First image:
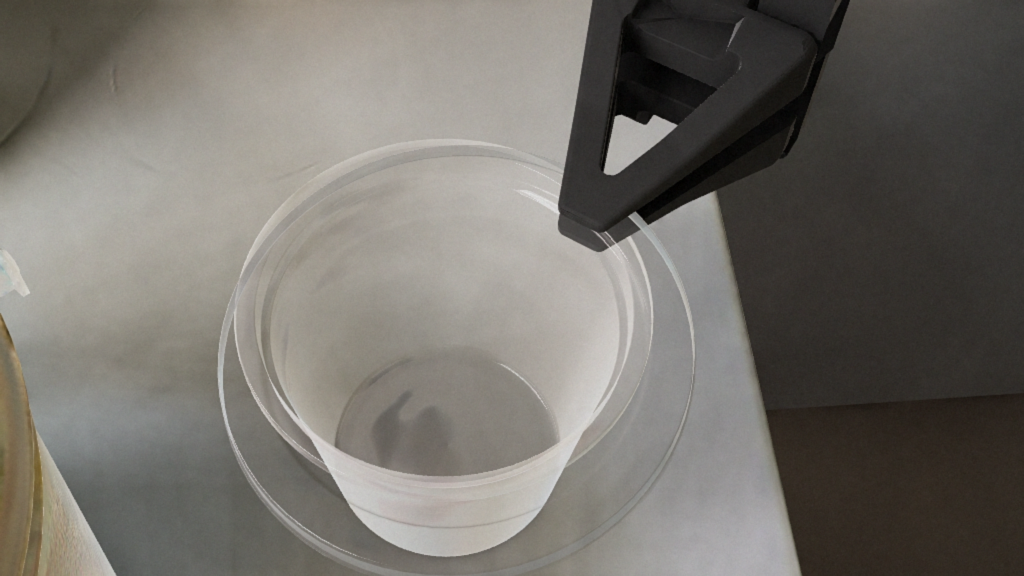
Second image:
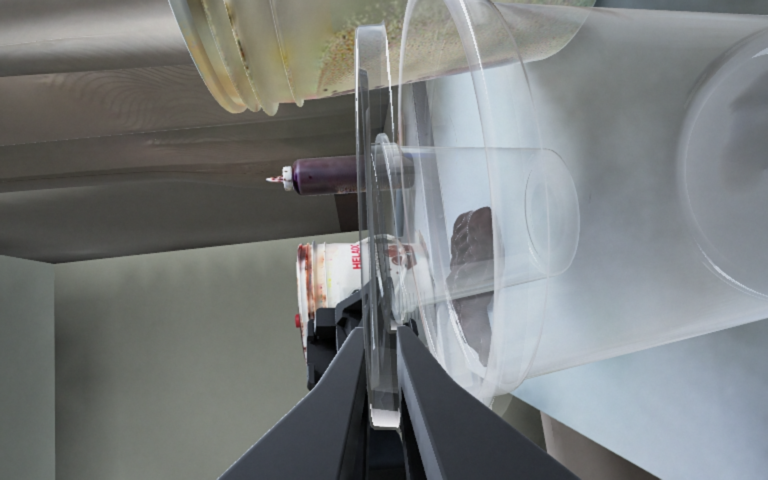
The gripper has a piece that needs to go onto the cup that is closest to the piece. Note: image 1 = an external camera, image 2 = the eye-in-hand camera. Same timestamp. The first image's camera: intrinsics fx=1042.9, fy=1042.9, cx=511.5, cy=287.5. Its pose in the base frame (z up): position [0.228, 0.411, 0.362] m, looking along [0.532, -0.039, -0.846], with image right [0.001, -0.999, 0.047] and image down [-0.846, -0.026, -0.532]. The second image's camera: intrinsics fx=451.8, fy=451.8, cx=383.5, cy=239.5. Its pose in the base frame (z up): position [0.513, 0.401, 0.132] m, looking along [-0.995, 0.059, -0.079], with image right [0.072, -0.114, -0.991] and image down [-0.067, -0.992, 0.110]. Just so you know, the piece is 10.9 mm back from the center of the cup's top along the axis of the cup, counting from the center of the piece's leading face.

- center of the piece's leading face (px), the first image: (457, 347)
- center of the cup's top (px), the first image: (446, 297)
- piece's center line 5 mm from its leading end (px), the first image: (456, 339)
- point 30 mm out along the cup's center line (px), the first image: (445, 237)
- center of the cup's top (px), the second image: (430, 204)
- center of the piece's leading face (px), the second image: (388, 228)
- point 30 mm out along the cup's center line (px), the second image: (326, 215)
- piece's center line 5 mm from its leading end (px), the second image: (373, 229)
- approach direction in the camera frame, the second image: [0.99, -0.11, 0.08]
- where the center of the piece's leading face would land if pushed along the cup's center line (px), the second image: (420, 225)
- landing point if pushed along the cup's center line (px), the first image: (457, 366)
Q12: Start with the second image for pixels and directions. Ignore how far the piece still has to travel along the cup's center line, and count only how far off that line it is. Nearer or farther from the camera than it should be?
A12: farther
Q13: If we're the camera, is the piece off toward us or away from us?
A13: away from us
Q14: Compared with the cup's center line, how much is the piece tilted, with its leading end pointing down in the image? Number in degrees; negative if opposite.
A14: +4
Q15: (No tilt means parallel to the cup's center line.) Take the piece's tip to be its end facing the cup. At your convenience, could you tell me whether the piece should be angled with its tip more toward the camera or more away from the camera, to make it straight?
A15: Away
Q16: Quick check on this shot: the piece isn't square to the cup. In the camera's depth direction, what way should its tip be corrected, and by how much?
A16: Away from the camera, 4°
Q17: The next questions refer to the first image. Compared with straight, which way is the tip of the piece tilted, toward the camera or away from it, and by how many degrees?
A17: Away from the camera, 3°
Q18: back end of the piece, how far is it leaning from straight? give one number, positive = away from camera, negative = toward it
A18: -3°
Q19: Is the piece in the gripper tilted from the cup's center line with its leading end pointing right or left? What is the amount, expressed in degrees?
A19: right, 4°
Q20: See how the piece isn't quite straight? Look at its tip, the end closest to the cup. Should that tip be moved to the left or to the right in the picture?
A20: Left
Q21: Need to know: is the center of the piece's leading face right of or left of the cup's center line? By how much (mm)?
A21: right, 3.0 mm
